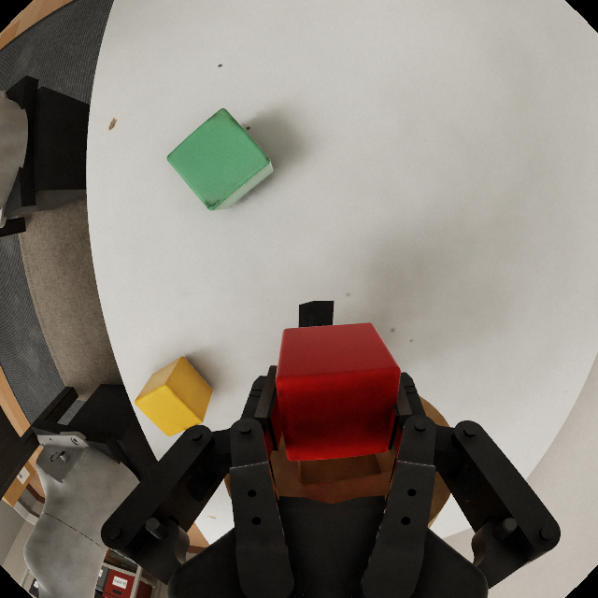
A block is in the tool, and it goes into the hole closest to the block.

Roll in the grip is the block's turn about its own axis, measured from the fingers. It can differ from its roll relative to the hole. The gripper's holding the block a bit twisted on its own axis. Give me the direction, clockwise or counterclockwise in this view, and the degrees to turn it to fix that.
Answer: Clockwise, 5°
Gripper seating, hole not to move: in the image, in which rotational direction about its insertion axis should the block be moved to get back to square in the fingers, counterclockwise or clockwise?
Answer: Clockwise
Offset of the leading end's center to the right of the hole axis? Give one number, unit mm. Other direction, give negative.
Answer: -3.6
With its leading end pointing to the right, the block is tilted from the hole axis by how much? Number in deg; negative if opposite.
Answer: -1
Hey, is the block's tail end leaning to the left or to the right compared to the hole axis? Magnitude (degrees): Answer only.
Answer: Right, 1°
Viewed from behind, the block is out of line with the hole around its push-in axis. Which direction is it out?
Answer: Clockwise
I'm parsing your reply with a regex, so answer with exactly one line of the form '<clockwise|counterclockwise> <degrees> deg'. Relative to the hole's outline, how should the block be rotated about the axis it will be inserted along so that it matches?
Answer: counterclockwise 3 deg
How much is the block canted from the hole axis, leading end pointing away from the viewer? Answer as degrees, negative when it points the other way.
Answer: -2
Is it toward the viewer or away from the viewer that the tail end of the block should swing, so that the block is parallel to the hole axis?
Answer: Toward
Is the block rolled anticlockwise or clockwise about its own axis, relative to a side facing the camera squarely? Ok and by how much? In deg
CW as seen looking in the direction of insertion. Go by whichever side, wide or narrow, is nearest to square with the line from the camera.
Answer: Anticlockwise, 6°
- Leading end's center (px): (334, 425)
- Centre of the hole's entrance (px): (341, 443)
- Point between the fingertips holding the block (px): (332, 384)
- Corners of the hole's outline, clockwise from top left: (295, 418), (372, 408), (396, 469), (299, 485)
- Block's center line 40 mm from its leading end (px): (333, 360)
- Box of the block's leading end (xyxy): [287, 394, 388, 462]
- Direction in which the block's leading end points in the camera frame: [0.07, 0.95, 0.30]
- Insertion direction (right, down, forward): [0.09, 0.94, 0.33]
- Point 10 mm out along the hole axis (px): (341, 431)
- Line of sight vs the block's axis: 46°
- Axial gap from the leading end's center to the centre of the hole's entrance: 15.2 mm
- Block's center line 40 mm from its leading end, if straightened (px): (332, 362)
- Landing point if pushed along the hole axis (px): (334, 444)
